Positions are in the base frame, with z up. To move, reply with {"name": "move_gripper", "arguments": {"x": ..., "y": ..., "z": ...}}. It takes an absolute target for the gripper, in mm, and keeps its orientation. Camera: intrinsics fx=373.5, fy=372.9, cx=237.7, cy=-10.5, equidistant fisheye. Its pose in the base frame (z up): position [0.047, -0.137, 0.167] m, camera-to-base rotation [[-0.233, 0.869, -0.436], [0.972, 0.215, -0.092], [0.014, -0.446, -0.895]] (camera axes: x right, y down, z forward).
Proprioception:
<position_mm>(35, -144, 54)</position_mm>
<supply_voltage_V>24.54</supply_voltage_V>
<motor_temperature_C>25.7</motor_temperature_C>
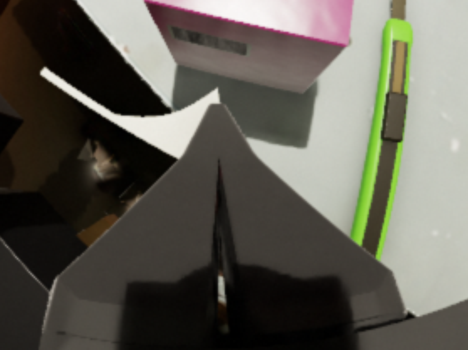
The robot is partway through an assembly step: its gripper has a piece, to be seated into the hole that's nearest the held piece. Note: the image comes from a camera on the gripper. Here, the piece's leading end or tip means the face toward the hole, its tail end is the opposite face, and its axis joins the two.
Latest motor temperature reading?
25.7 C
